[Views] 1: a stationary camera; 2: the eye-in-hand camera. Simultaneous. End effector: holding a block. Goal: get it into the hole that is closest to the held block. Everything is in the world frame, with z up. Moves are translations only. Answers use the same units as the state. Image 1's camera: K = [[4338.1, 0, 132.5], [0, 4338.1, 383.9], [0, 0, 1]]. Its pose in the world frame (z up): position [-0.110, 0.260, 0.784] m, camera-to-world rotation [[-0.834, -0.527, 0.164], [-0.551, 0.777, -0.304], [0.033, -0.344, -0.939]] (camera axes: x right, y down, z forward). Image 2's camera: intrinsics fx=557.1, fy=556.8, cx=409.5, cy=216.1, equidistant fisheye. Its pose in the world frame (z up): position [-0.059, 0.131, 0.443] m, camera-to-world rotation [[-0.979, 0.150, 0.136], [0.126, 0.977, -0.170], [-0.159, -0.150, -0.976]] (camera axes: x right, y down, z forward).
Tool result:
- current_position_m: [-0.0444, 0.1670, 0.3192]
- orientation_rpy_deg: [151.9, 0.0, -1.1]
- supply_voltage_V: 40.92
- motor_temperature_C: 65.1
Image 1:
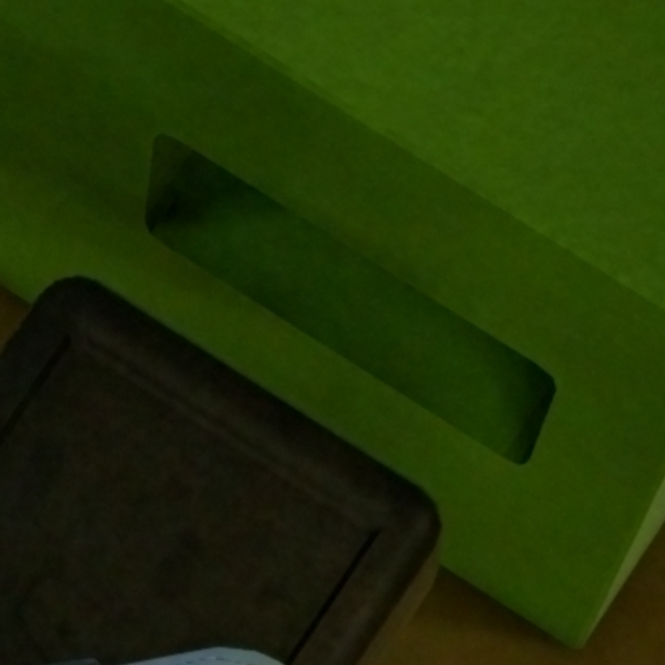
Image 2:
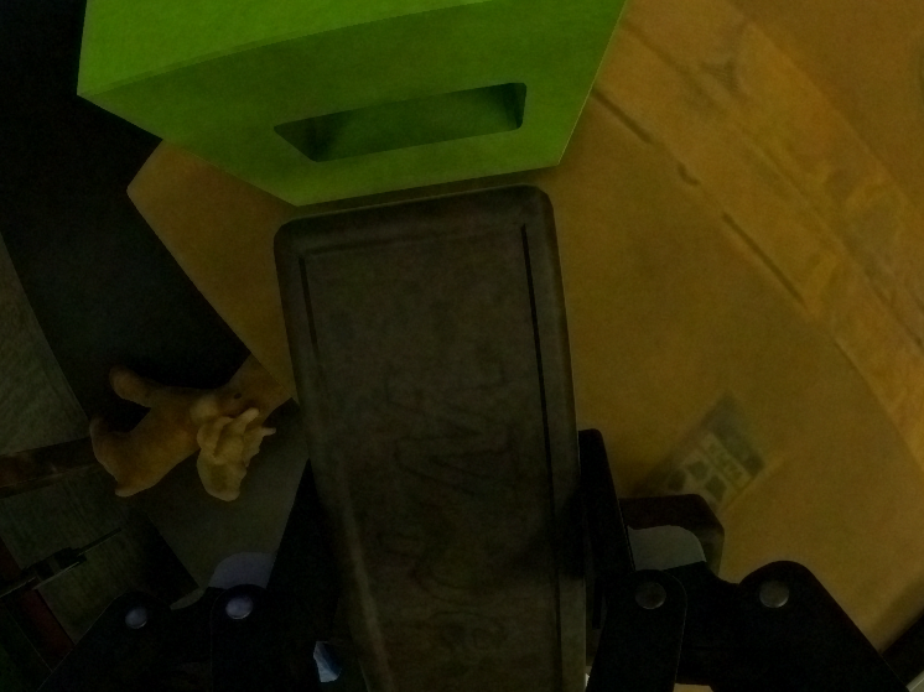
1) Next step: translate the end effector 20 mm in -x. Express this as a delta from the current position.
[-0.0200, 0.0000, 0.0000]
